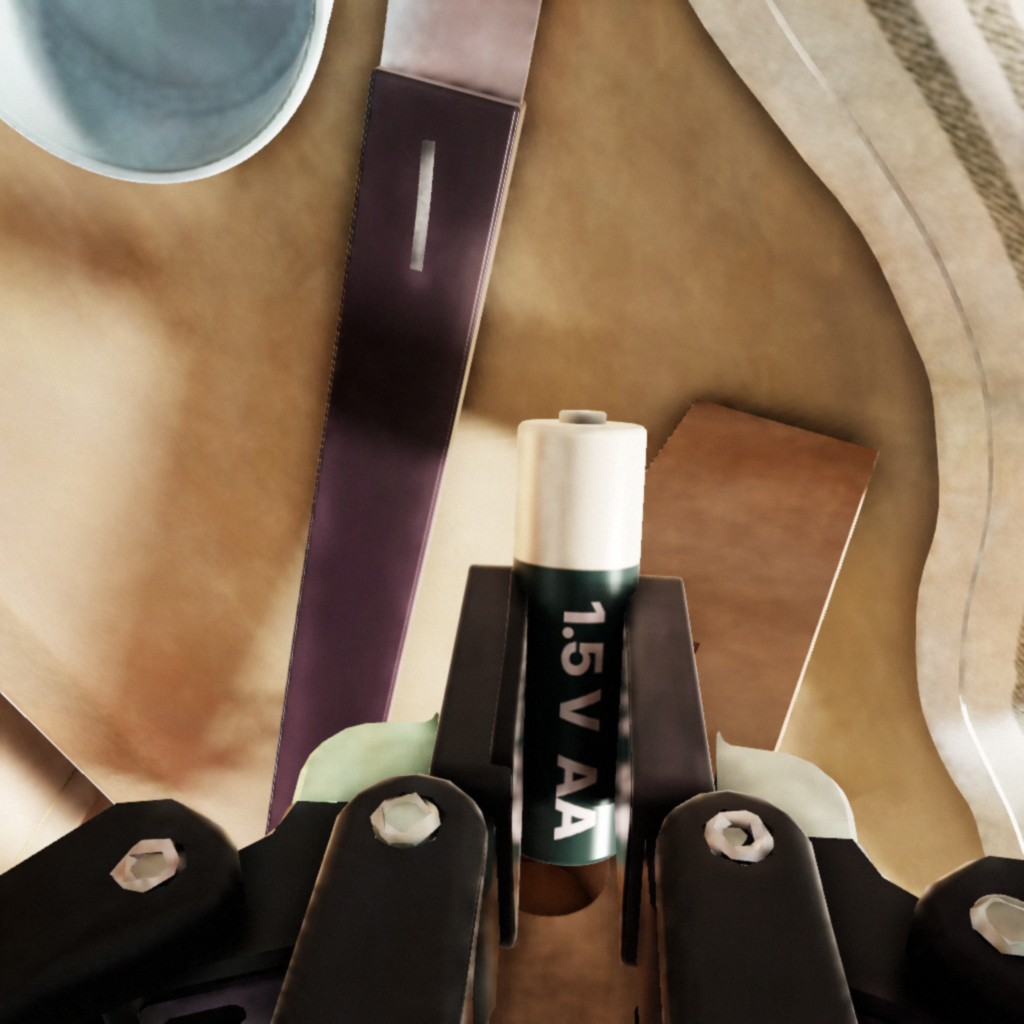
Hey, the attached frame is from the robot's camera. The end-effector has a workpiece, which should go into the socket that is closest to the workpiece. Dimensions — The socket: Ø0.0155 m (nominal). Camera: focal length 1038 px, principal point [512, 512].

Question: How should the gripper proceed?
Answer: Swing the workpiece's tail end 6.7° right and 26.5° closer to the camera, pivoting on its leading end. Shift the workpiece 1.8 mm left. Then push it straight in.
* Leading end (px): [563, 843]
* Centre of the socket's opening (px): [545, 857]
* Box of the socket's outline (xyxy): [480, 804, 610, 916]
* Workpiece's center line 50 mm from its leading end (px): [582, 414]
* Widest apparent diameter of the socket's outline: 132 px
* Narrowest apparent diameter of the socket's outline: 110 px
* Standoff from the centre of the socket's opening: 3.1 mm
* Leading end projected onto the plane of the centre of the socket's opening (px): [560, 859]
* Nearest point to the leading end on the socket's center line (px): [547, 841]
